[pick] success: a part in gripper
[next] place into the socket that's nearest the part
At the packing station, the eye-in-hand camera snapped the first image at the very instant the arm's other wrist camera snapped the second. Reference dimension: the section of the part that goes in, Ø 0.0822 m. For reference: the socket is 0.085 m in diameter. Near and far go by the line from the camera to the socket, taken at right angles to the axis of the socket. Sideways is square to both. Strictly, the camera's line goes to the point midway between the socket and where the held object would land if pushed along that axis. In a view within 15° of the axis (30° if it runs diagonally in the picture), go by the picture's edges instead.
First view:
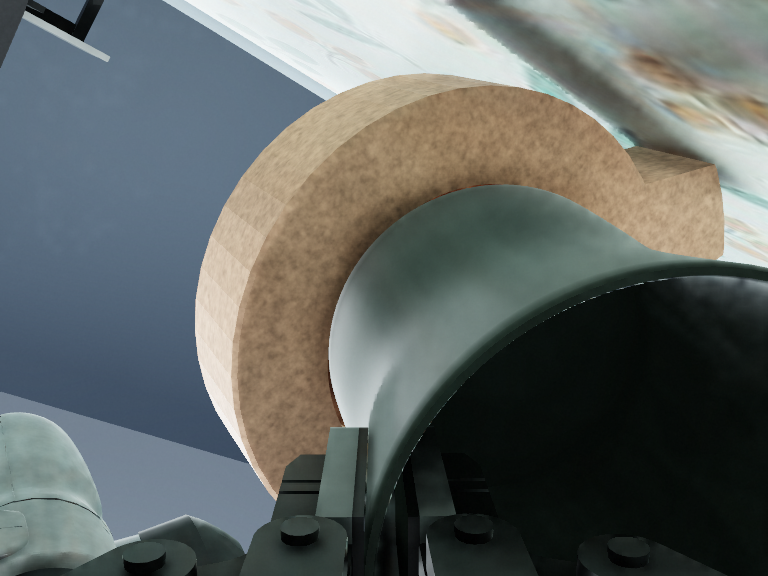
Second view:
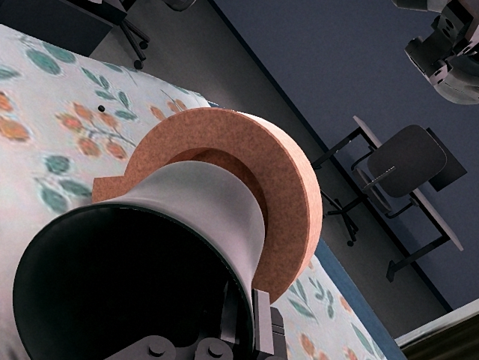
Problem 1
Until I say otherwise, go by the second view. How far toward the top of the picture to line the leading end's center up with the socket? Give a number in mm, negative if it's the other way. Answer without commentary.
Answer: 5.9
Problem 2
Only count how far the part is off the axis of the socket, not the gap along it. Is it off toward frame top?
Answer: No
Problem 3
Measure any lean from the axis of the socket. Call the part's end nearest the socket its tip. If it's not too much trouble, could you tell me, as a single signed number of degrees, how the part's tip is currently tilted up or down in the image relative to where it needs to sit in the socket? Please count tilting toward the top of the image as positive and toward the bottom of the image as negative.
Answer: +14°
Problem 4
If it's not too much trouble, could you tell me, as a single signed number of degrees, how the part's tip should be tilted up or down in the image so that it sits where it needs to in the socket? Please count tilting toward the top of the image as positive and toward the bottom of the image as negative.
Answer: -14°
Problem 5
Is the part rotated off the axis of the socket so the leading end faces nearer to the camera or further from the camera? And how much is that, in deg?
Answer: further, 11°
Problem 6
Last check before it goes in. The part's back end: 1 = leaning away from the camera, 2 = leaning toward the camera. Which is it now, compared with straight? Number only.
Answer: 2
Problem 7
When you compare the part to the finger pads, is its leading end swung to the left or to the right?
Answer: right
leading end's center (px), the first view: x=490, y=344
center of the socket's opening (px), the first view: x=473, y=339
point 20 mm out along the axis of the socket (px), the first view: x=515, y=367
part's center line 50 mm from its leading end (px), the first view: x=558, y=428
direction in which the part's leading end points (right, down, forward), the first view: [-0.15, -0.27, 0.95]
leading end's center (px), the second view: x=195, y=228
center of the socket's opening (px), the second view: x=204, y=215
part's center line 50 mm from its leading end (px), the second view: x=169, y=266
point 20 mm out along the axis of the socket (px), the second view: x=187, y=220
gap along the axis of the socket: 13.9 mm
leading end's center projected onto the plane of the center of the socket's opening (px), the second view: x=206, y=224
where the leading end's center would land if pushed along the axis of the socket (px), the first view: x=461, y=326
